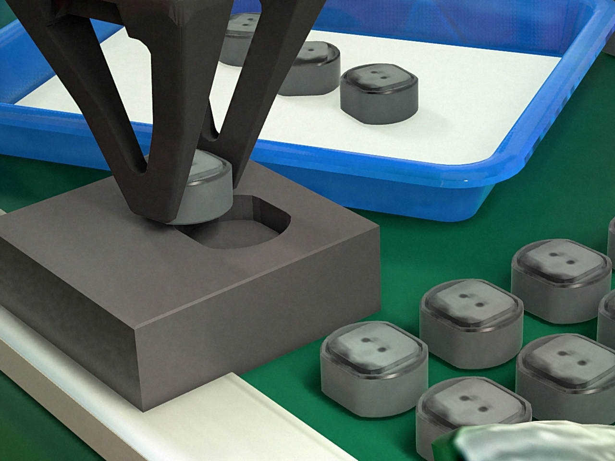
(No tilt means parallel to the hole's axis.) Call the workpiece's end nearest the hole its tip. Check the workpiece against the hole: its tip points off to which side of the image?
Left
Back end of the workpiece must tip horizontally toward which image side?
Left
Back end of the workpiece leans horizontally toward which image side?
Right
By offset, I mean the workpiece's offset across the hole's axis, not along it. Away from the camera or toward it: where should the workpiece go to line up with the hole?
Toward it
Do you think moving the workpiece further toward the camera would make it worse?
No
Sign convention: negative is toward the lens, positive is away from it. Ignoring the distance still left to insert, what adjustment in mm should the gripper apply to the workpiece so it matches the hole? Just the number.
-9.5
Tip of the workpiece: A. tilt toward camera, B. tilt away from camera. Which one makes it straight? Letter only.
B
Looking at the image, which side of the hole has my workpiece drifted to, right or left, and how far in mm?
Left, 13.3 mm
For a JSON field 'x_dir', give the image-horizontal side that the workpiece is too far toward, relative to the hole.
left
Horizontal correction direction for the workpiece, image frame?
right
